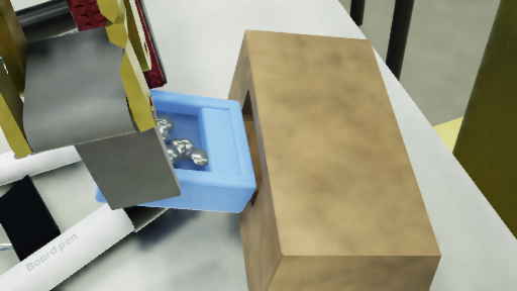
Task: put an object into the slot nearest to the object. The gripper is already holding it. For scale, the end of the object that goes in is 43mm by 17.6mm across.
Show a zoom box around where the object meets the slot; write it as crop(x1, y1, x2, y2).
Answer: crop(110, 30, 350, 270)
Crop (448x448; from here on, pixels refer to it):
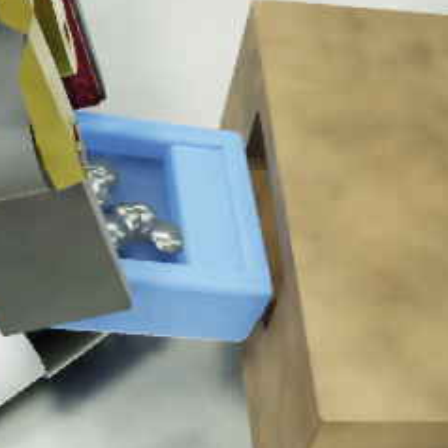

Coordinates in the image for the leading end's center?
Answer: (245, 235)

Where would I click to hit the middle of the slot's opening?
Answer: (261, 217)

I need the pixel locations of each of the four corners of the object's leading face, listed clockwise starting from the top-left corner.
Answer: (243, 130), (277, 294), (247, 346), (218, 183)

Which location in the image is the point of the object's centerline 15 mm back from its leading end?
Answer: (174, 227)

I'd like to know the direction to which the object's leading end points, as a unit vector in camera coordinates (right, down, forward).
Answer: [0.93, 0.10, 0.36]

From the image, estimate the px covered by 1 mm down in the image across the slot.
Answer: 5.0

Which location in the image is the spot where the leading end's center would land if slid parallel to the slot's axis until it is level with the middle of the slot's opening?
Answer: (258, 235)

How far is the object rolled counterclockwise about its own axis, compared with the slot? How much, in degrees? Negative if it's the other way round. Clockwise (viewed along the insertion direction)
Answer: 1

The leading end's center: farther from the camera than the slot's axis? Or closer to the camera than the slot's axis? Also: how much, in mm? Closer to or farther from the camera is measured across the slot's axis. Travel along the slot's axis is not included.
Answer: 2.0 mm farther

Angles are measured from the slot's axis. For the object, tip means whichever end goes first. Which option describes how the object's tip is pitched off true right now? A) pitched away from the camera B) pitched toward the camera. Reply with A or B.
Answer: A

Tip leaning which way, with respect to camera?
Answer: Away from the camera.

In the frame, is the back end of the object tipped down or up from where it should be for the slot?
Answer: up

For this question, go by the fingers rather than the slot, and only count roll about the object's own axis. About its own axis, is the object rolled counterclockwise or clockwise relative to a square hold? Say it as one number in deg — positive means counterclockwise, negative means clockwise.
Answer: -1
